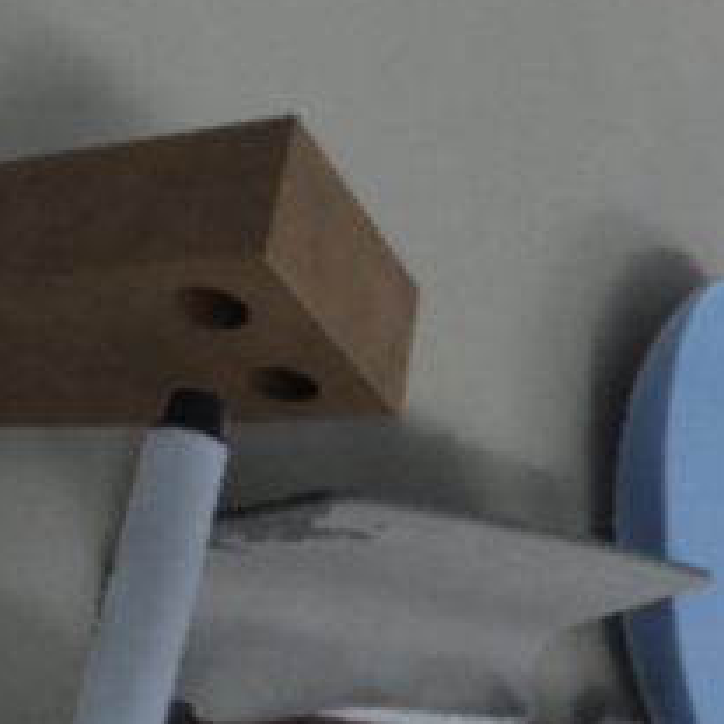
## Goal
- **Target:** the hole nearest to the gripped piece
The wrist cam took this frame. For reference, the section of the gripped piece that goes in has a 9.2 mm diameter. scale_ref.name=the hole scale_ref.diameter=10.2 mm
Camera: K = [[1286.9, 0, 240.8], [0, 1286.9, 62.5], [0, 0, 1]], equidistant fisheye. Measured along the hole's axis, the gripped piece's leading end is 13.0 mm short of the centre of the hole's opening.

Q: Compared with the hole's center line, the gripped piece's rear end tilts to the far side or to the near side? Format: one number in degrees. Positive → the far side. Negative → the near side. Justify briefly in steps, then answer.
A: Leading end at [198, 398]
30 mm back along its center line: [139, 644]
If it were straight, that would be at [138, 642]
The difference has a component of 1.2 px to the far side
At about 1.99 px/mm, that's 1.2 / 1.99 = 0.6 mm
Its rear end leans asin(0.6 / 30) = 1° that way, so its leading end points to the near side
=> 1
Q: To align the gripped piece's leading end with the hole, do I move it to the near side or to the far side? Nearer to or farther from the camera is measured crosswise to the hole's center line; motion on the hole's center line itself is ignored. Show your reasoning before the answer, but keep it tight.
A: Leading end at [198, 398], hole at [208, 308]
Gap along the axis ≈ 13.0 mm
Pushed straight in, it lands at [221, 303]
Its miss has a component of 7.7 px to the near side
Scale that way ≈ 3.84 px/mm
Offset = 7.7 / 3.84 = 2.0 mm
=> Far side
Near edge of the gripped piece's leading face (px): [201, 386]
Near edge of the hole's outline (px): [213, 288]
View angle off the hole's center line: 62°
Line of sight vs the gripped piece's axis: 67°
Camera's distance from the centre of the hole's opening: 15.8 cm
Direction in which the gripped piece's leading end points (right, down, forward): [0.20, -0.77, 0.61]
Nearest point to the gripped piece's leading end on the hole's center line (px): [185, 402]
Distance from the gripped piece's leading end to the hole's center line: 2.4 mm
